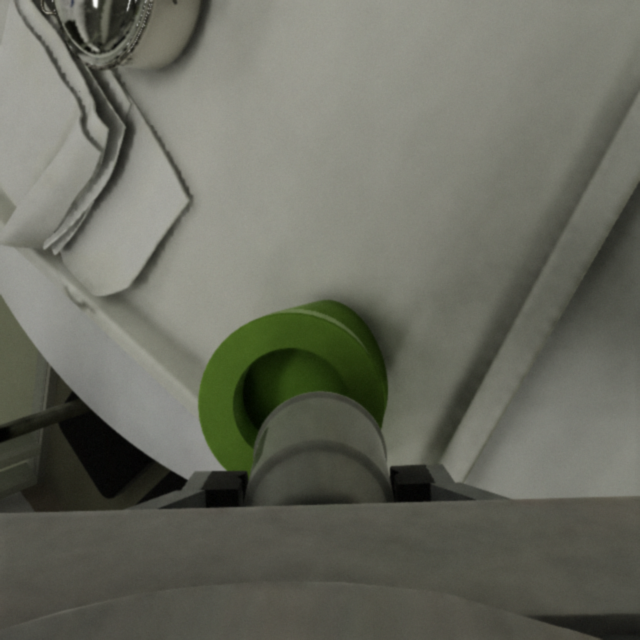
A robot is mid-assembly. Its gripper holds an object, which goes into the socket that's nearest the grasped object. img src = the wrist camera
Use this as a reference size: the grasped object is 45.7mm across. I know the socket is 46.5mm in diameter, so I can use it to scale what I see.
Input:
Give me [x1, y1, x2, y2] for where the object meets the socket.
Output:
[190, 280, 490, 580]
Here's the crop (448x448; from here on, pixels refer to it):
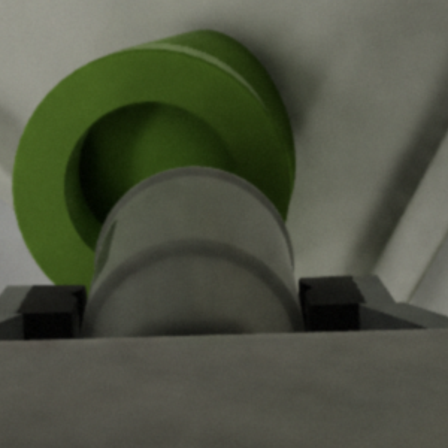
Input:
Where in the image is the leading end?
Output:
x=194, y=263
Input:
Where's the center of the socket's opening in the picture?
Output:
x=150, y=188
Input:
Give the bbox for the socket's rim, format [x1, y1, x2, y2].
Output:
[64, 101, 237, 273]
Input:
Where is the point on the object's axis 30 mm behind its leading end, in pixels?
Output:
x=193, y=310
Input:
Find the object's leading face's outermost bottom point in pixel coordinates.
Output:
x=194, y=360
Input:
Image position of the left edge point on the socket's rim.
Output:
x=63, y=187
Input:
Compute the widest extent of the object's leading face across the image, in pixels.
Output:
197 px
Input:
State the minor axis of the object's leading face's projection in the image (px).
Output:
193 px
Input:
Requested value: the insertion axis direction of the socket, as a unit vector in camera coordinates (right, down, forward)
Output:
[0.02, -0.06, 1.00]
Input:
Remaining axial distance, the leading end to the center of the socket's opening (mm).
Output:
Unclear from nearly end-on: probably 10 to 32 mm. A side view would help.
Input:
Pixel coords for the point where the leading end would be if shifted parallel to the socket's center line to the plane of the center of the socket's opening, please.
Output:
x=196, y=229
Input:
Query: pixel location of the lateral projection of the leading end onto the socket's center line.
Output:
x=141, y=215
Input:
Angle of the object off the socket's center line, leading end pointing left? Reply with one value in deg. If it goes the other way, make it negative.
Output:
+1
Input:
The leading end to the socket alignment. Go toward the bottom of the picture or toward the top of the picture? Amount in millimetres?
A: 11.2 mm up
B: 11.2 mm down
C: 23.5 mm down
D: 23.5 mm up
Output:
A
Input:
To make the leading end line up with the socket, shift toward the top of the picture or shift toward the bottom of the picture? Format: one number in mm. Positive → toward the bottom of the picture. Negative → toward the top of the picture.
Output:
-11.2
